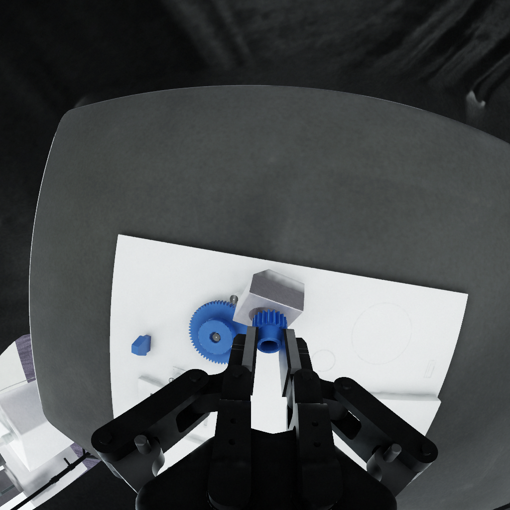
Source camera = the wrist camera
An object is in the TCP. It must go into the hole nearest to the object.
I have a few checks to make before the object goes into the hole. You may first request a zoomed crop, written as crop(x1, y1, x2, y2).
crop(220, 280, 320, 380)
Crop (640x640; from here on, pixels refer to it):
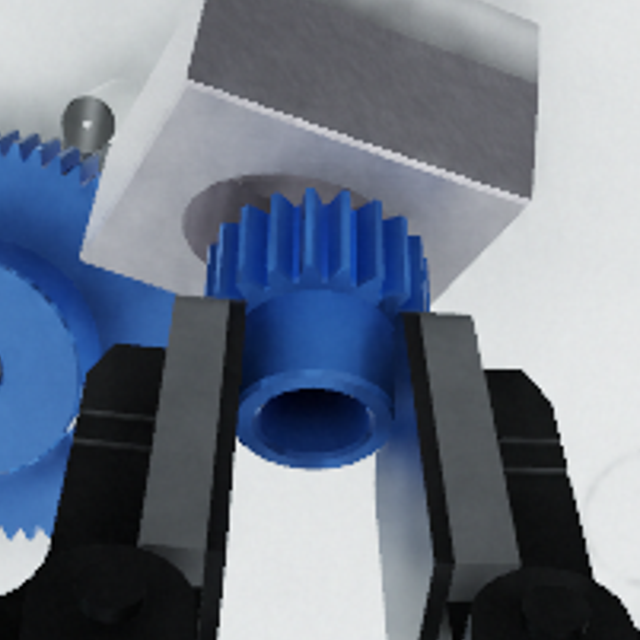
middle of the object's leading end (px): [317, 265]
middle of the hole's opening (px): [292, 240]
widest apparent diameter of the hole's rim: 225 px
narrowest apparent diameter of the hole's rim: 122 px
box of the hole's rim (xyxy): [182, 173, 404, 299]
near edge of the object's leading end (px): [328, 187]
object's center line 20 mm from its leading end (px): [314, 421]
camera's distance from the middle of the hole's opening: 17.2 cm
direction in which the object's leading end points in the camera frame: [0.05, -0.53, 0.84]
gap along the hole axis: 4.1 mm
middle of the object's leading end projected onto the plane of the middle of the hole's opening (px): [322, 232]
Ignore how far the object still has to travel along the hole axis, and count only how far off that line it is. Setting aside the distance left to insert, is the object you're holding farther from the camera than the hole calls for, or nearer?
Nearer
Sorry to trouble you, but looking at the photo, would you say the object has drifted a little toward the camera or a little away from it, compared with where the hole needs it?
toward
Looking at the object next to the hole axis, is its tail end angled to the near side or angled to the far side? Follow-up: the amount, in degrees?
near side, 11 degrees
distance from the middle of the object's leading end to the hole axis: 3.7 mm
